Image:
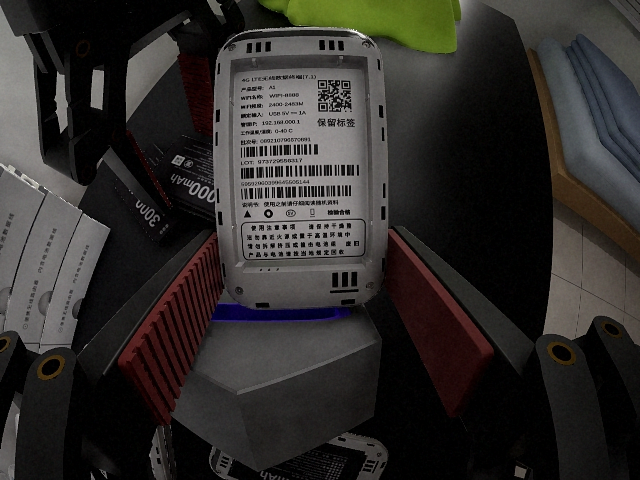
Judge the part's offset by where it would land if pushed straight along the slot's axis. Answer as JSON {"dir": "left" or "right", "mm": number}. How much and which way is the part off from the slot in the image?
{"dir": "right", "mm": 18}
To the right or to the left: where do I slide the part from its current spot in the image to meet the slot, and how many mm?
To the left, 18 mm
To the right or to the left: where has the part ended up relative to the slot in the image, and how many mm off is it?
To the right, 18 mm
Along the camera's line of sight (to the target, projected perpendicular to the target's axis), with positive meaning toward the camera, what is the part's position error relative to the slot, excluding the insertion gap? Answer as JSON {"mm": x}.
{"mm": 4}
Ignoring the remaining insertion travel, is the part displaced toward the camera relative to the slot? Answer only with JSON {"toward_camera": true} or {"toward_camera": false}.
{"toward_camera": true}
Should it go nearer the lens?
No
